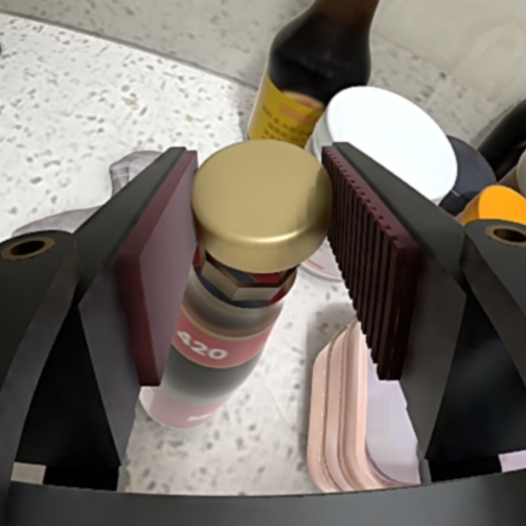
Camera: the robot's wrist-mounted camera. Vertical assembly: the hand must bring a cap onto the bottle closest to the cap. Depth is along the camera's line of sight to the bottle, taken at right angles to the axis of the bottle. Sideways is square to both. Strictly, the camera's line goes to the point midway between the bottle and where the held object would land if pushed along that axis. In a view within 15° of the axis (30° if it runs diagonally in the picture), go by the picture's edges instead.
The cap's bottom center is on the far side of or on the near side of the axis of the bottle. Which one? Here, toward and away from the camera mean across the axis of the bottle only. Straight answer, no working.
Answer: far side
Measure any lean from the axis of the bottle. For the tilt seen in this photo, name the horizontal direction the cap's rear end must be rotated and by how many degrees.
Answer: Right, 16.8°
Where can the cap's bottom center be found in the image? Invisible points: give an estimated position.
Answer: (261, 217)
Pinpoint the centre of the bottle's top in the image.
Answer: (253, 242)
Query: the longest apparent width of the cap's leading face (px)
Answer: 134
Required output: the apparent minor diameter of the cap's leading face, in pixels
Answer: 104
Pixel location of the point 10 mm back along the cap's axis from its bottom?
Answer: (261, 189)
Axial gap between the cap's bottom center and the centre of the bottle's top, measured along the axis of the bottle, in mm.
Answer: 9 mm
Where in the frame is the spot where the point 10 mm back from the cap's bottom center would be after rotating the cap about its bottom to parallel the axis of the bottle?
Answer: (273, 194)
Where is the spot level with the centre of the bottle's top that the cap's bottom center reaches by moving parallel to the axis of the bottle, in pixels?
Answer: (252, 236)
